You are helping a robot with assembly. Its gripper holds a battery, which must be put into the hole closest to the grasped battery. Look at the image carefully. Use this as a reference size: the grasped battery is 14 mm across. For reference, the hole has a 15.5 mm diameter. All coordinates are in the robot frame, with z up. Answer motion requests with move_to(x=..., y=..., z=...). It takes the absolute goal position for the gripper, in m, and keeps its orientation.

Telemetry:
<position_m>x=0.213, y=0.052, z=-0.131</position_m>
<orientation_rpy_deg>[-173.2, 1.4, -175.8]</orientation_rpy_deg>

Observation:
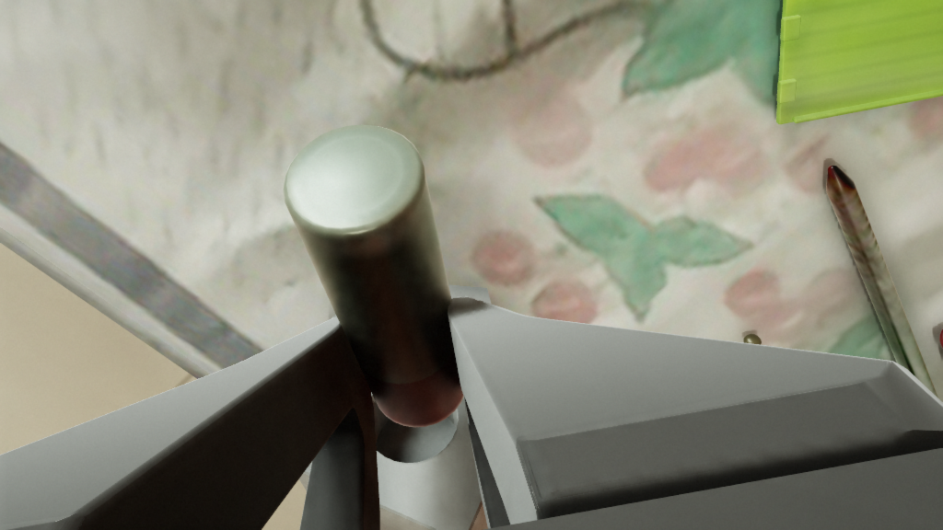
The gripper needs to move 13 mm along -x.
move_to(x=0.200, y=0.052, z=-0.131)

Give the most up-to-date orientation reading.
[-173.2, 1.4, -175.8]
